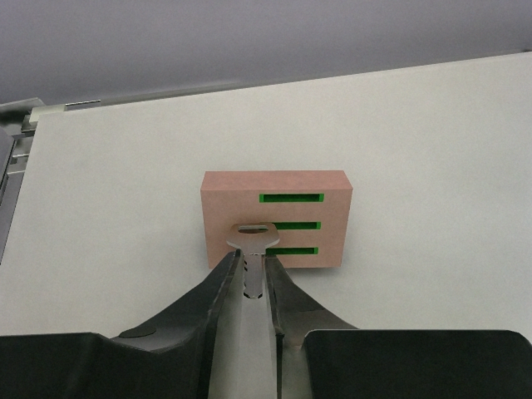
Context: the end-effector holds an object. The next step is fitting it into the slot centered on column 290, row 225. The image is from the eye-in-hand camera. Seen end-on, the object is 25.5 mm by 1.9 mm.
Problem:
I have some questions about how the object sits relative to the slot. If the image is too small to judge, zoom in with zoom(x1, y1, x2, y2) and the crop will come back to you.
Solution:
zoom(160, 189, 370, 399)
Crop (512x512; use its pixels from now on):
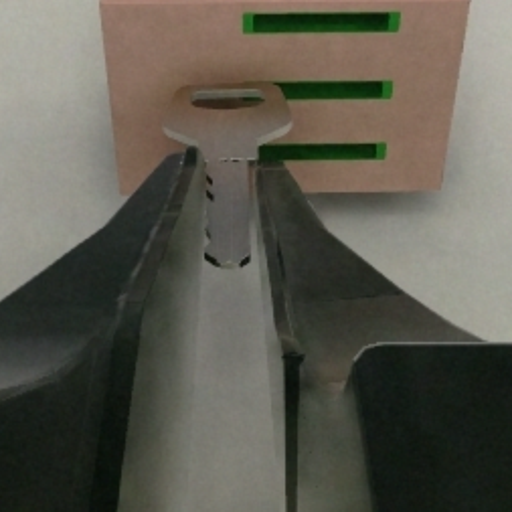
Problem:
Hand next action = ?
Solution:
Move the object 18.9 mm to the right and 4.8 mm further from the camera. Then slide it straight in.
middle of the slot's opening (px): [317, 90]
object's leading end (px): [228, 86]
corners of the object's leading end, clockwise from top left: [178, 84], [277, 81], [277, 89], [178, 92]
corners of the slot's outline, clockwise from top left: [252, 83], [383, 81], [381, 97], [252, 99]
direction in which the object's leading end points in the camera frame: [-0.03, -0.48, 0.88]
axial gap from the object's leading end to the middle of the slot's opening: 2.9 mm
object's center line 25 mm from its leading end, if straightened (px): [227, 164]
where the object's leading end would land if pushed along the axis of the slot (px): [228, 78]
